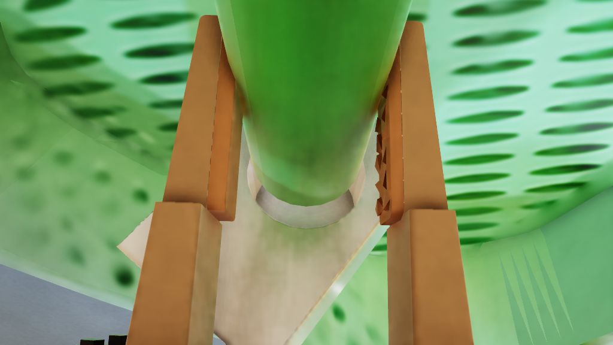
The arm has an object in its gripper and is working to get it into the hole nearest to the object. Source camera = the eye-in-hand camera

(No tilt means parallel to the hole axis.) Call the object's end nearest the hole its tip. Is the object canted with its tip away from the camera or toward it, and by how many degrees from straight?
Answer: Tip away from the camera, 4°
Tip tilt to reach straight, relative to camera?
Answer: 4° toward the camera.
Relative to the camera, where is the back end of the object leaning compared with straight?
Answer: Toward the camera
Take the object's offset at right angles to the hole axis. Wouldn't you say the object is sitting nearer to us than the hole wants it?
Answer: No
